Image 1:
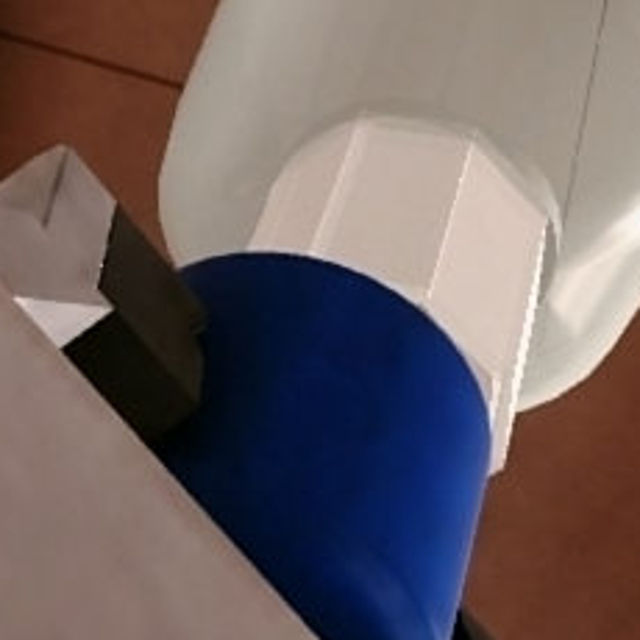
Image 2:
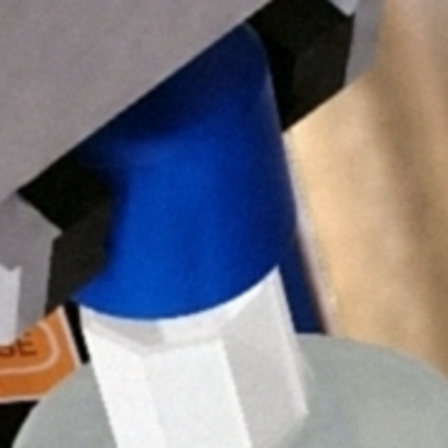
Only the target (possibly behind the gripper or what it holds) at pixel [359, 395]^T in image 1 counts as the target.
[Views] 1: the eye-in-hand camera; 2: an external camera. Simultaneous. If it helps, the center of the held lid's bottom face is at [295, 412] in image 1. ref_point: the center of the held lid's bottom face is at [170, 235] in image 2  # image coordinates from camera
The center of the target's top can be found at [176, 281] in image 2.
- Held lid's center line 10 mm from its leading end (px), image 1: [260, 503]
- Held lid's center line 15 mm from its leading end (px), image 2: [148, 134]
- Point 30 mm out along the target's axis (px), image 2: [119, 80]
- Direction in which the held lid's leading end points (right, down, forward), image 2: [0.15, 0.75, 0.64]
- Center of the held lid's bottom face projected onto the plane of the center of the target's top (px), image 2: [176, 257]
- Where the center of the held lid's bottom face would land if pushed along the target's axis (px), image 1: [305, 382]

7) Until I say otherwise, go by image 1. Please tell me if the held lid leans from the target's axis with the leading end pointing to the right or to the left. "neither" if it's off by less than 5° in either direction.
neither

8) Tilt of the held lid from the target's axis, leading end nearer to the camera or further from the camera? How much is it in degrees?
Further, 2°

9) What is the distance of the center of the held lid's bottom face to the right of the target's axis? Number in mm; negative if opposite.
-4
